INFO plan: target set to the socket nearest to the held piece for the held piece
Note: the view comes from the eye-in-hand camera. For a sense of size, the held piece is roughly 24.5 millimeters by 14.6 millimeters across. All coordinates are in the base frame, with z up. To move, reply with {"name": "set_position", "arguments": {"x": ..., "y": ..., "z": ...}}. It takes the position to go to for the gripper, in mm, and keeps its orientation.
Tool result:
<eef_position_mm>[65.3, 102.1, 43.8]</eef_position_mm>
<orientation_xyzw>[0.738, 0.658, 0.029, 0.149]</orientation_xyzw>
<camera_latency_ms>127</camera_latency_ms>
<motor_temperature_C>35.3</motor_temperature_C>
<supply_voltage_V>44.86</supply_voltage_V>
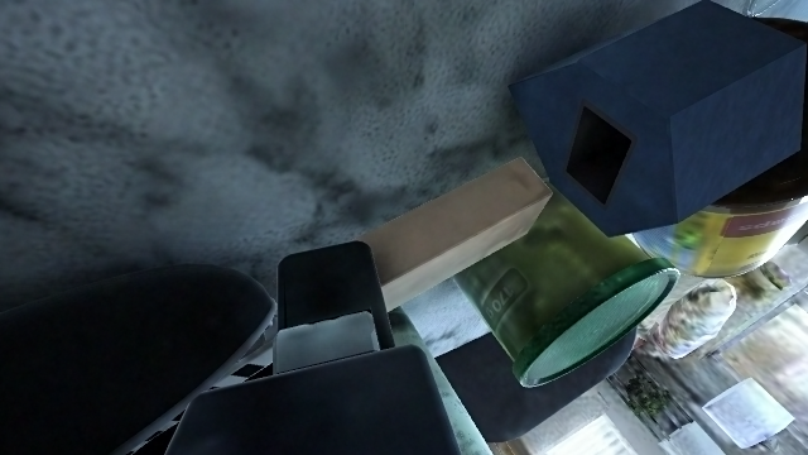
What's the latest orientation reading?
[0.738, 0.658, 0.029, 0.149]
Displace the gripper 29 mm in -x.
{"name": "set_position", "arguments": {"x": 36.3, "y": 102.1, "z": 43.8}}
